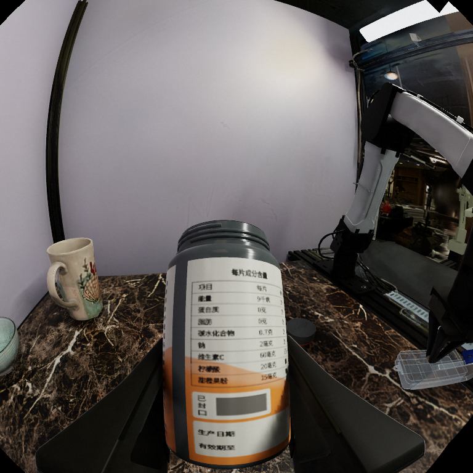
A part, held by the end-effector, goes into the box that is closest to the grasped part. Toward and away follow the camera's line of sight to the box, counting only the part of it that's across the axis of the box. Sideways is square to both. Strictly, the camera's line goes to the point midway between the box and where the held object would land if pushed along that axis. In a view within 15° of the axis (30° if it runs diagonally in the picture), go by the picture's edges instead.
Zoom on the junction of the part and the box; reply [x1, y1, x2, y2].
[360, 300, 460, 400]
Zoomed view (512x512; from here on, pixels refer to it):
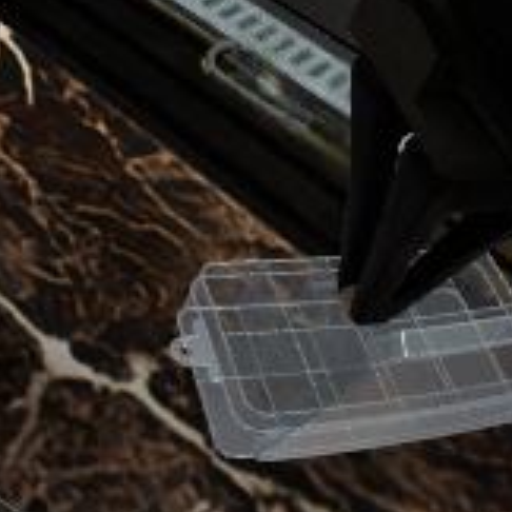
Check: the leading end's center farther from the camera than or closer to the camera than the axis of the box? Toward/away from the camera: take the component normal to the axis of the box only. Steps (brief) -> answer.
Leading end at (352, 305), box at (368, 288)
Gap along the axis ≈ 0.7 mm
Pushed straight in, it lands at (351, 307)
Its miss has a component of 25.5 px closer to the camera
Scale that way ≈ 1.93 px/mm
Offset = 25.5 / 1.93 = 13.2 mm
Answer: Closer
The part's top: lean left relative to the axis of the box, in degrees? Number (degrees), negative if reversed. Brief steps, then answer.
Leading end at (352, 305)
10 mm back along its center line: (367, 281)
If it were straight, that would be at (367, 281)
The difference has a component of 0.4 px right
At about 2.9 px/mm, that's 0.4 / 2.9 = 0.1 mm
Its top leans asin(0.1 / 10) = 1° that way, so its leading end points left
Answer: -1
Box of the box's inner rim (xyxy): [324, 254, 412, 324]
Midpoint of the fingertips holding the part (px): (359, 303)
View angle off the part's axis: 54°
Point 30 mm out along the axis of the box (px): (412, 213)
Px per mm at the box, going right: 2.8
